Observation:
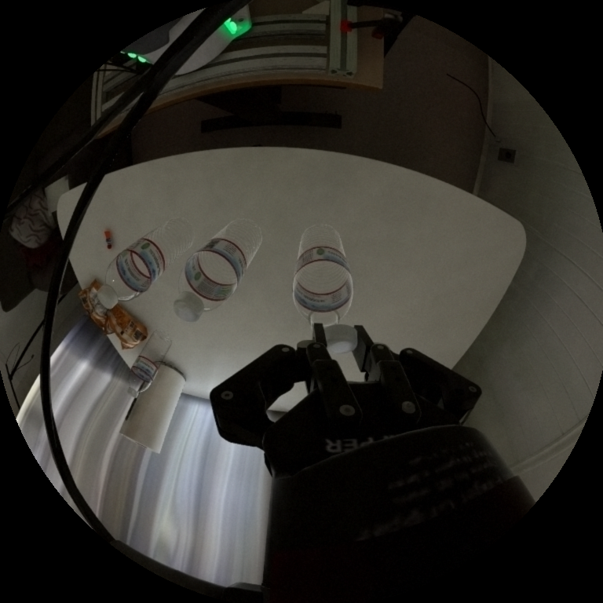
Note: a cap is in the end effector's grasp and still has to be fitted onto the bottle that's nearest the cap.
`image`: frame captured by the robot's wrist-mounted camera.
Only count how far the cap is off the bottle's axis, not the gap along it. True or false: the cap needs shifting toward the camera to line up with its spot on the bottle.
False

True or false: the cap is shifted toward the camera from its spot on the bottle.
True

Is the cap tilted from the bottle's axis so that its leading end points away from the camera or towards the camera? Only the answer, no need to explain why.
Towards

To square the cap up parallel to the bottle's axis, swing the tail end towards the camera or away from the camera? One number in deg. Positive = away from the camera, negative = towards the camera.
-14

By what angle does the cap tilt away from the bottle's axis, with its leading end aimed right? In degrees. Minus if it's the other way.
2
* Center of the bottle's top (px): (324, 327)
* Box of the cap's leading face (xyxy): [320, 323, 356, 342]
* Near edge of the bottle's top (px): (323, 317)
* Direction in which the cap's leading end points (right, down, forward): [0.05, -0.78, 0.62]
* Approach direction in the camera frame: [0.05, -0.61, 0.79]
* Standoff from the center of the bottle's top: 11 mm
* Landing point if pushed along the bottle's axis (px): (337, 324)
